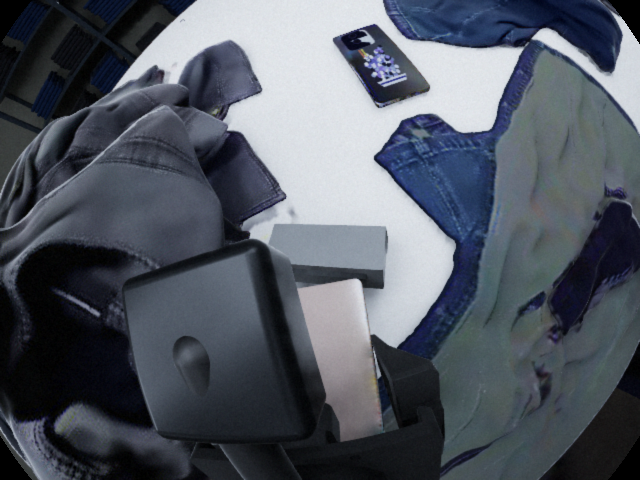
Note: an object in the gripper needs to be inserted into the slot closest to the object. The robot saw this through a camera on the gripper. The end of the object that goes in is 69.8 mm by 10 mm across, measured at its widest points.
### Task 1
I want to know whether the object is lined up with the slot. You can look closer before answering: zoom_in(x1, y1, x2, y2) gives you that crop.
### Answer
zoom_in(230, 240, 440, 450)
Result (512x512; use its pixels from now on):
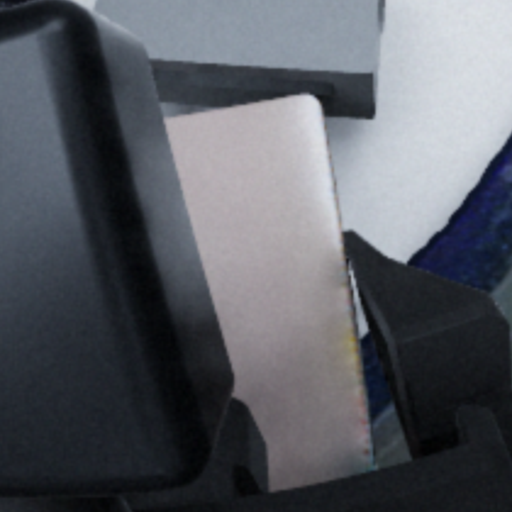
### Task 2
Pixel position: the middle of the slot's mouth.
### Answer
[228, 81]
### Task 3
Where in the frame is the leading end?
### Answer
[215, 113]
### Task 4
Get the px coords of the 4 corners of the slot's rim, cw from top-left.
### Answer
[126, 66], [333, 82], [336, 95], [137, 80]
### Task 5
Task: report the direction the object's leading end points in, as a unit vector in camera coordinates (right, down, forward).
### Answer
[-0.09, -0.83, 0.55]
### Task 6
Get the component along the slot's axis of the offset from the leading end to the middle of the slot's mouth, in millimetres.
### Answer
12 mm
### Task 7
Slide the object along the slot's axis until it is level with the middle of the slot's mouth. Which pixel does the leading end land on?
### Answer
[222, 79]
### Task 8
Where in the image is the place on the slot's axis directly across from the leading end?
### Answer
[222, 116]
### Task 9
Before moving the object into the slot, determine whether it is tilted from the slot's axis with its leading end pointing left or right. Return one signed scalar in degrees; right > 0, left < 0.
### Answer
-15
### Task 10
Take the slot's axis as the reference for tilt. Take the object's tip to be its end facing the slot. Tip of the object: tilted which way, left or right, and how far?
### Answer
15° to the left
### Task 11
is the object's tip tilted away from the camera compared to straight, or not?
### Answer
yes
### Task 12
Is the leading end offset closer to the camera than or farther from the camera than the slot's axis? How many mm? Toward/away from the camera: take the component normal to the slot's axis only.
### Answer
Unclear from this view: somewhere between 8 mm closer and 2 mm farther. A closer look or another angle would help.
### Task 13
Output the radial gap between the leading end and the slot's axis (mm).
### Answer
3 mm
